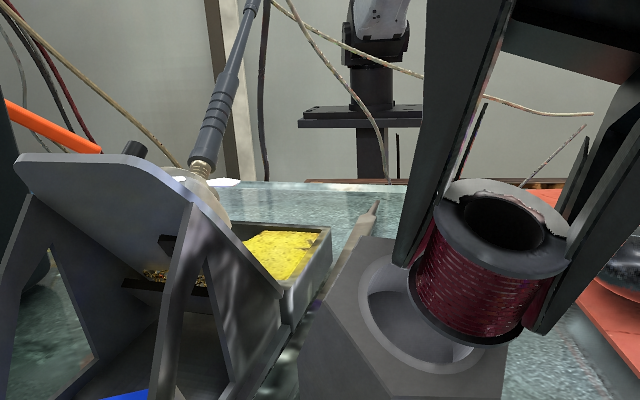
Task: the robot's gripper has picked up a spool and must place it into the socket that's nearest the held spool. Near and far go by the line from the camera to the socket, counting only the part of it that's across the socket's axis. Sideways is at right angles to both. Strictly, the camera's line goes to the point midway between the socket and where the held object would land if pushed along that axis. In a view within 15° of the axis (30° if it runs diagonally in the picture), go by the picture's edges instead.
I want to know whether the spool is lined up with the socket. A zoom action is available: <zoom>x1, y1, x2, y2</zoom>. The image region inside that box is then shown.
<zoom>310, 70, 630, 390</zoom>
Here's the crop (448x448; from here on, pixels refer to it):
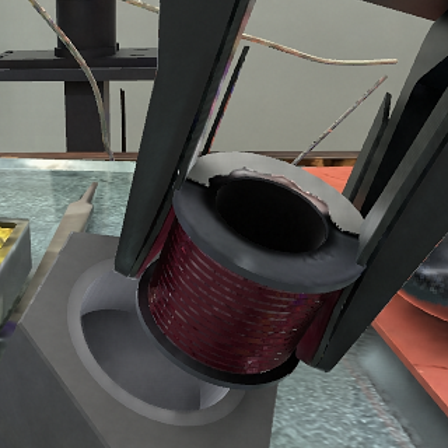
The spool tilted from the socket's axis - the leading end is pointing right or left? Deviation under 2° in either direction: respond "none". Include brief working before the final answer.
Leading end at (217, 316)
20 mm back along its center line: (256, 239)
If it were straight, that would be at (274, 246)
The difference has a component of 18.3 px left
At about 6.56 px/mm, that's 18.3 / 6.56 = 2.8 mm
Its tail end leans asin(2.8 / 20) = 8° that way, so its leading end points right
Answer: right
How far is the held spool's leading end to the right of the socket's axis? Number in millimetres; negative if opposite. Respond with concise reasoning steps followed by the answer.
Leading end at (217, 316), socket at (158, 332)
Gap along the axis ≈ 9.4 mm
Pushed straight in, it lands at (194, 343)
Its miss has a component of 35.2 px right
Scale that way ≈ 5.49 px/mm
Offset = 35.2 / 5.49 = 6.4 mm
Answer: 6.4
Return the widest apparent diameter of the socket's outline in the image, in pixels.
174
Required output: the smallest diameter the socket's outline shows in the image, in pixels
123
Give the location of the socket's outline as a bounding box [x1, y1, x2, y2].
[80, 266, 236, 411]
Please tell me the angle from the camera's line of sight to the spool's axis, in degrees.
45
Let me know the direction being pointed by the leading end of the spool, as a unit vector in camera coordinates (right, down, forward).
[-0.12, 0.76, 0.63]
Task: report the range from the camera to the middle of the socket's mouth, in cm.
12.8 cm
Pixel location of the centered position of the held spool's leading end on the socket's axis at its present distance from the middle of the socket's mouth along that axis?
(179, 304)
